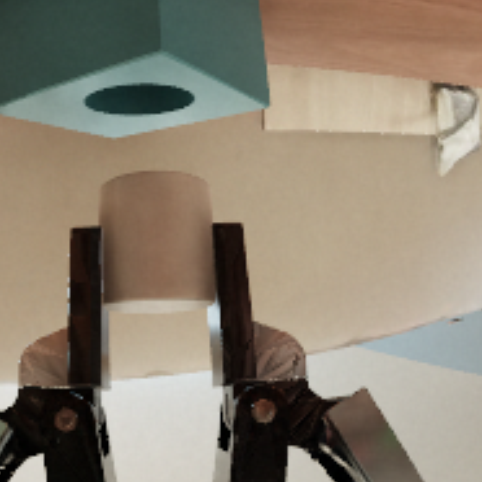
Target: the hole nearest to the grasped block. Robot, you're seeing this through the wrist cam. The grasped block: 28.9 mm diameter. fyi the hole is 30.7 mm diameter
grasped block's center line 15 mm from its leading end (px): (156, 248)
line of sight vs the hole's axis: 73.8°
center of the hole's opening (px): (139, 101)
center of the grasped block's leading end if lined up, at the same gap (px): (142, 193)
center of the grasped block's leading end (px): (154, 191)
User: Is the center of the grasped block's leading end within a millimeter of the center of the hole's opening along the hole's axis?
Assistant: no
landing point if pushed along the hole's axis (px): (151, 96)
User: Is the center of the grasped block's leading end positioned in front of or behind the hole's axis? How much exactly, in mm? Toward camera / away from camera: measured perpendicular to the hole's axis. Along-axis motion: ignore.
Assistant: Hard to tell from this view: somewhere between 8.0 mm in front and 4.0 mm behind. A closer look or another angle would help.
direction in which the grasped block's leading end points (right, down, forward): [-0.03, -0.92, 0.40]
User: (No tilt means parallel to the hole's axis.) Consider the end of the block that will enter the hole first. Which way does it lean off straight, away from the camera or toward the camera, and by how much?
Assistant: Away from the camera, 15.0°
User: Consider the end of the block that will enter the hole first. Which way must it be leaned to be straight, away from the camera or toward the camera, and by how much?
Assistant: Toward the camera, 15.0°
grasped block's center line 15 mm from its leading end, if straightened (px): (157, 250)
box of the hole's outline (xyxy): [83, 83, 195, 115]
